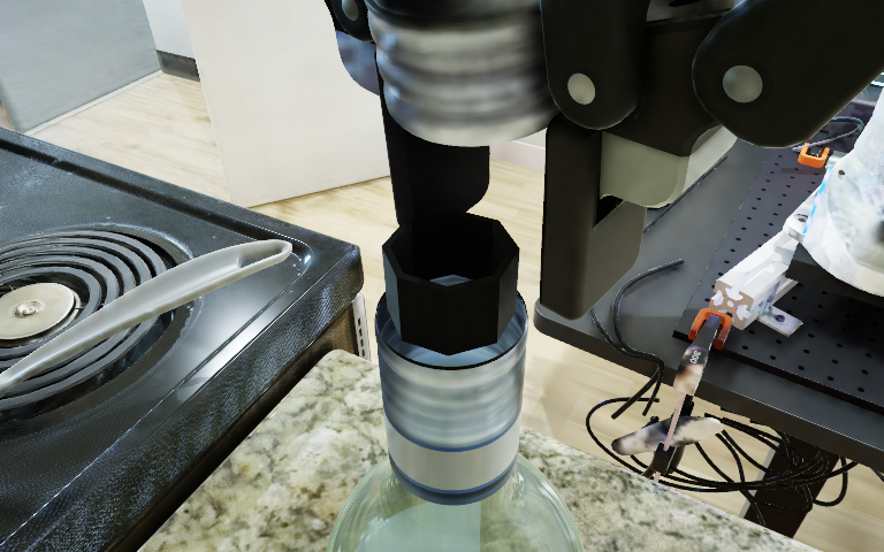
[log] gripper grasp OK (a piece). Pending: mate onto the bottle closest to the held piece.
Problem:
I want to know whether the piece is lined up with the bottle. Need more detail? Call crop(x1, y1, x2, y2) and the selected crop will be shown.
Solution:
crop(300, 0, 770, 470)
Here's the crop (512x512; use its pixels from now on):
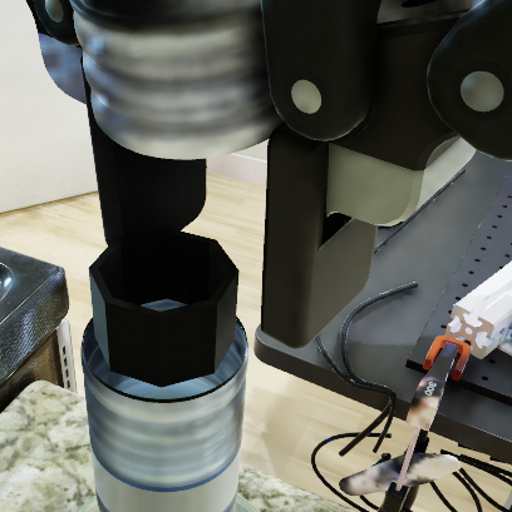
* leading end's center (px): [199, 98]
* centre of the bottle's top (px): [163, 269]
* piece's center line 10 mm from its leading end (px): [192, 29]
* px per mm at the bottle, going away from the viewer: 3.7
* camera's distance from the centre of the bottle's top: 12.0 cm
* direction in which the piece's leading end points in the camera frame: [0.13, 0.69, 0.72]
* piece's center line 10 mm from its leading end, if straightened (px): [200, 25]
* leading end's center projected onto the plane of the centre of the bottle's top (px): [196, 264]

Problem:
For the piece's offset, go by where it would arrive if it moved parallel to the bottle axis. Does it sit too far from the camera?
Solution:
Yes.

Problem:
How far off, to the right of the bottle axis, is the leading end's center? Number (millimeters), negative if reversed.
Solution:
5

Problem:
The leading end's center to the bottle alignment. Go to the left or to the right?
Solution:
left

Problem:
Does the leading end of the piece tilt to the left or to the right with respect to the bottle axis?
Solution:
right

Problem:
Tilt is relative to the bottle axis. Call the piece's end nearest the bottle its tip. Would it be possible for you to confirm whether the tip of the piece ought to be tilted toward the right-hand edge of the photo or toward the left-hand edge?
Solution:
It ought to be tilted toward the left-hand edge.

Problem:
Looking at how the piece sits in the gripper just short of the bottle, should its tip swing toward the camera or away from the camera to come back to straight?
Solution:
Its tip should swing 7.3° toward the camera.

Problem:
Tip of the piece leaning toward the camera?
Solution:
No
